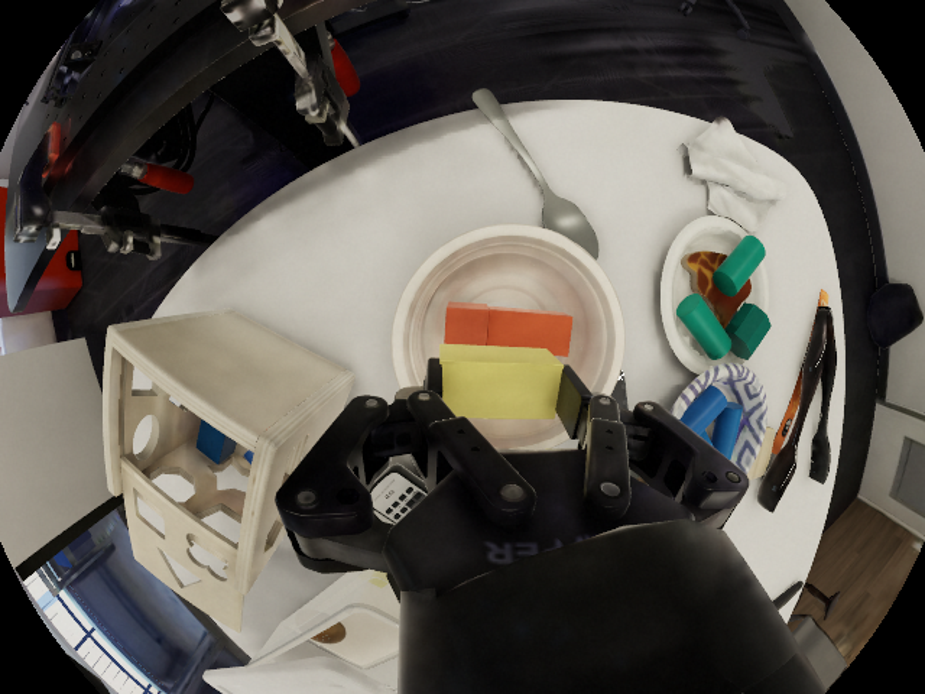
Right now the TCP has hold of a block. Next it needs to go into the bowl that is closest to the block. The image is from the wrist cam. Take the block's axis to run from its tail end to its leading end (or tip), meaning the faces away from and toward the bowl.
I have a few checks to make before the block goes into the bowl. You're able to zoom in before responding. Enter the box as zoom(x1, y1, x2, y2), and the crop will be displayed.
zoom(230, 60, 740, 570)
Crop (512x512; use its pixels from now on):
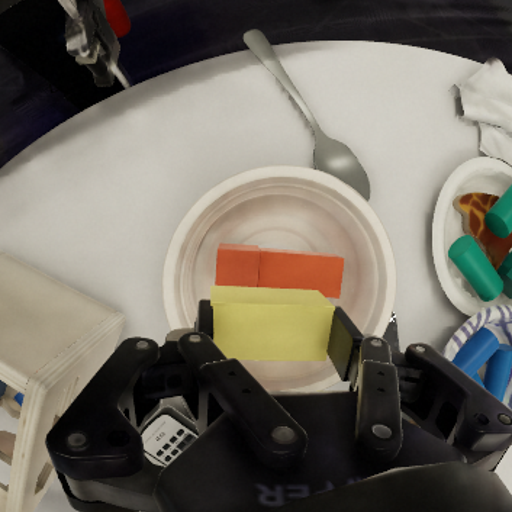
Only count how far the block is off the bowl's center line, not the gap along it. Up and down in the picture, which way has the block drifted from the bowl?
Down
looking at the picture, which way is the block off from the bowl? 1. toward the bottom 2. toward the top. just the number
1
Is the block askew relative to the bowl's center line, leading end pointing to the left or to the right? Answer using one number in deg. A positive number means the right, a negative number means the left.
-3
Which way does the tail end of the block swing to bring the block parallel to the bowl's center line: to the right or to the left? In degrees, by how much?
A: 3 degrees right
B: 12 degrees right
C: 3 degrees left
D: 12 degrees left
C
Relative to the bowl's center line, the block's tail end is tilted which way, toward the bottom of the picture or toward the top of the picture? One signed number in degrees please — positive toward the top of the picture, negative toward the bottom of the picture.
-7
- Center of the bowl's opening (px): (285, 288)
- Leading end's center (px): (263, 312)
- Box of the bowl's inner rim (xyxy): [175, 177, 386, 388]
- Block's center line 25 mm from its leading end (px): (270, 330)
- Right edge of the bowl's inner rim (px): (386, 288)
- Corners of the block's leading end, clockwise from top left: (210, 284), (317, 289), (310, 338), (207, 335)
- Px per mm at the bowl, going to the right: 1.6
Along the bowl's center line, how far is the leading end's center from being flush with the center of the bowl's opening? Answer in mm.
Unclear when looking along the axis: probably 8 to 31 mm. A side view would settle it.
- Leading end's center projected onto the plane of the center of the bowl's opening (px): (259, 302)
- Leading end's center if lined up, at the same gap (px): (293, 296)
